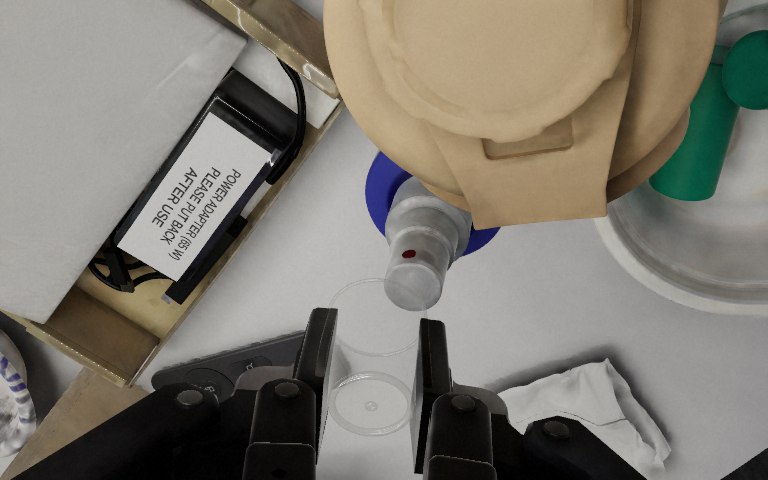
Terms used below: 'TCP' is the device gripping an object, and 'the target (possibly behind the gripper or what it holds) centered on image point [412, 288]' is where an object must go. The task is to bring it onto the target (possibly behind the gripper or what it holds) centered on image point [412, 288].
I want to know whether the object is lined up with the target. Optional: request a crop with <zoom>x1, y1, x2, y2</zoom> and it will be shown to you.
<zoom>200, 190, 490, 480</zoom>
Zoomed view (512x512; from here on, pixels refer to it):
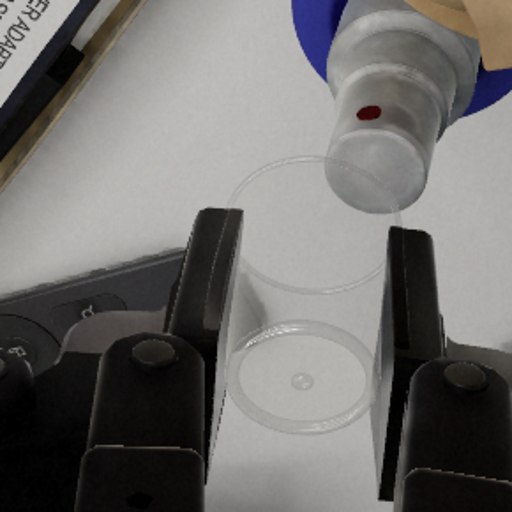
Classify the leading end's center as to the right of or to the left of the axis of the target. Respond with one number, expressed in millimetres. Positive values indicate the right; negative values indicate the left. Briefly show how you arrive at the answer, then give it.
Leading end at (313, 225), target at (375, 174)
Gap along the axis ≈ 18.4 mm
Pushed straight on, it lands at (334, 157)
Its miss has a component of 43.9 px to the left
Scale that way ≈ 6.02 px/mm
Offset = 43.9 / 6.02 = 7.3 mm
Answer: -7.3
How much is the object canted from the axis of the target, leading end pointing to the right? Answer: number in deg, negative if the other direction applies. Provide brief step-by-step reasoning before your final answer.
Leading end at (313, 225)
30 mm back along its center line: (303, 366)
If it were straight, that would be at (271, 361)
The difference has a component of 32.0 px to the right
At about 7.33 px/mm, that's 32.0 / 7.33 = 4.4 mm
Its back end leans asin(4.4 / 30) = 8° that way, so its leading end points to the left
Answer: -8
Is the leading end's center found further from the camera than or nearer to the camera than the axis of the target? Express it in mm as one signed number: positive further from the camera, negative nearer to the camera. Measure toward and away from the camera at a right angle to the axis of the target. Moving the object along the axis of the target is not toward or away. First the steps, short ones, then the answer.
Leading end at (313, 225), target at (375, 174)
Gap along the axis ≈ 18.4 mm
Pushed straight on, it lands at (334, 157)
Its miss has a component of 4.9 px nearer to the camera
Scale that way ≈ 4.82 px/mm
Offset = 4.9 / 4.82 = 1.0 mm
Answer: -1.0
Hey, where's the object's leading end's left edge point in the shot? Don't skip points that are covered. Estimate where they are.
(225, 209)
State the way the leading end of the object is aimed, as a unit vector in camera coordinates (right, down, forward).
[0.04, -0.55, 0.83]
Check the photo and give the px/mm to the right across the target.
6.0
